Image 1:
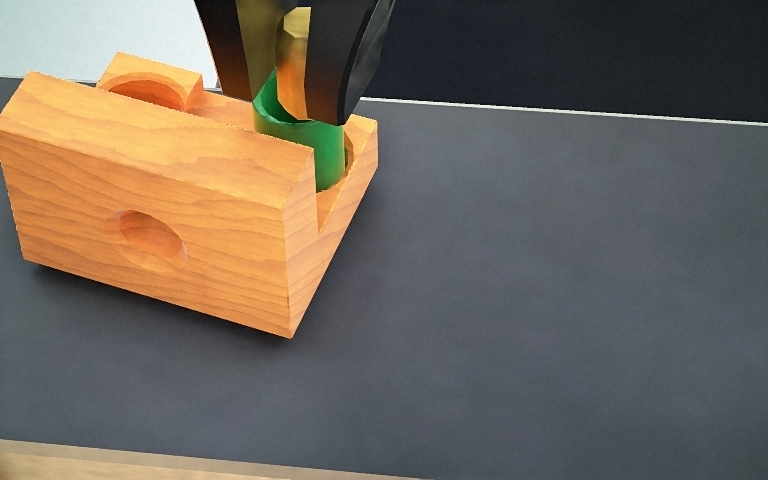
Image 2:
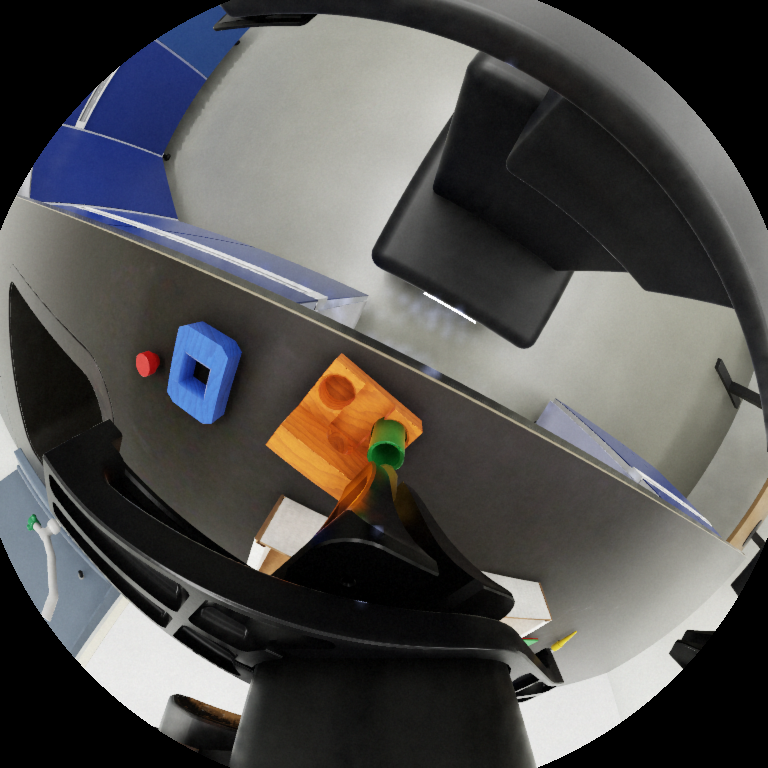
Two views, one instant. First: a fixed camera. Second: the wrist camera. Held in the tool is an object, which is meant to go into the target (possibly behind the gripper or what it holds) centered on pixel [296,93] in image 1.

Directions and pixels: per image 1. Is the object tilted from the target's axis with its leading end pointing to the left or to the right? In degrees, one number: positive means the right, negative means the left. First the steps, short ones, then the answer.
Leading end at [307, 104]
20 mm back along its center line: [304, 33]
If it were straight, that would be at [303, 31]
The difference has a component of 1.4 px to the right
At about 5.39 px/mm, that's 1.4 / 5.39 = 0.3 mm
Its back end leans asin(0.3 / 20) = 1° that way, so its leading end points to the left
Answer: -1

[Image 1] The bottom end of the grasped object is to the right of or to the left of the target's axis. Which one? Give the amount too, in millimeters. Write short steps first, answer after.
Leading end at [307, 104], target at [296, 93]
Gap along the axis ≈ 2.5 mm
Pushed straight in, it lands at [307, 113]
Its miss has a component of 10.3 px to the right
Scale that way ≈ 5.12 px/mm
Offset = 10.3 / 5.12 = 2.0 mm
Answer: Right, 2.0 mm

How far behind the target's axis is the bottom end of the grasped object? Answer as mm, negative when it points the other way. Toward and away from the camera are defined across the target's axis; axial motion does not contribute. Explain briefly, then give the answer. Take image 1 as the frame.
Image 1: leading end at [307, 104], target at [296, 93]
Image 2: leading end at [385, 470], target at [385, 457]
Let g be the gap along the axis, d the offset away from image 1's camera, and s the offset to the right in image 1
s ≈ 2.0 mm
In image 1 it looks -2.4 mm out along the axis: 0.69 g + 0.72 d = -2.4
In image 2 it looks 6.4 mm out along the axis: 0.55 g - 0.82 d + 0.14 s = 6.4
Solving: g = 2.5 mm, d = -5.8 mm
Answer: -5.8

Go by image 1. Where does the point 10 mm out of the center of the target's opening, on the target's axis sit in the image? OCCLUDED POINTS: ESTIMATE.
[294, 57]

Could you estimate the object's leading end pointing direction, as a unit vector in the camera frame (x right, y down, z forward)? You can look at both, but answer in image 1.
[-0.01, 0.61, 0.79]

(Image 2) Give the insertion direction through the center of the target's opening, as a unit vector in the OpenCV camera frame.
[0.09, -0.31, 0.95]

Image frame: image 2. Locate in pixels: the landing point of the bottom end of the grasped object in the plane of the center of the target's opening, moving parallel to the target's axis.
[386, 467]

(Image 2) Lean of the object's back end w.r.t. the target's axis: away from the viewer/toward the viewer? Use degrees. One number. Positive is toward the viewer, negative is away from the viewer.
-2

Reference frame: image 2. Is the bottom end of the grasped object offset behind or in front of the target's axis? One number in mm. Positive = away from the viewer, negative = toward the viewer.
+6.0

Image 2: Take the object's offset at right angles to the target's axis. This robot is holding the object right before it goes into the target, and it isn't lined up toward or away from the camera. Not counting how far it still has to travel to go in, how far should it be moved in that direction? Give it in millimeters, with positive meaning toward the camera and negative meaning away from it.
+6.0 mm
